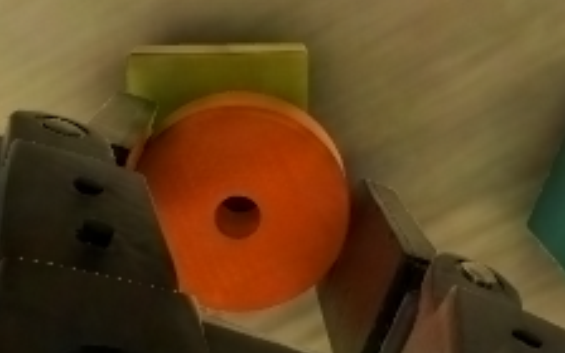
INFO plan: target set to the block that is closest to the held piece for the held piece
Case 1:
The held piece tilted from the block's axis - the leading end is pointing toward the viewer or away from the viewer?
toward
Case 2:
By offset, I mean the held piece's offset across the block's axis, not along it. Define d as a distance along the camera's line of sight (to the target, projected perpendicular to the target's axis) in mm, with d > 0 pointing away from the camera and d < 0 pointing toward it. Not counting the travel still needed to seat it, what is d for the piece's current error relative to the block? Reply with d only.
8
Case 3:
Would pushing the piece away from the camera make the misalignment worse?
Yes
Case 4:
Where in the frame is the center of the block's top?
[219, 138]
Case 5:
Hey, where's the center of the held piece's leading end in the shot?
[240, 191]
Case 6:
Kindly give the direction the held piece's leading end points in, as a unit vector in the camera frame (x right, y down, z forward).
[-0.03, -0.33, 0.94]
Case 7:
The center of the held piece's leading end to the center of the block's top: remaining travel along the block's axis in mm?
4 mm
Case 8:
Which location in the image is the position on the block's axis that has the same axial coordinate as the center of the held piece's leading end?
[218, 143]
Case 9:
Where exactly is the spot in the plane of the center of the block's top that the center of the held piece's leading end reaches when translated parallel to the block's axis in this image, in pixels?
[241, 184]
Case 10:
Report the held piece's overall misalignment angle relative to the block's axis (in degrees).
5 degrees
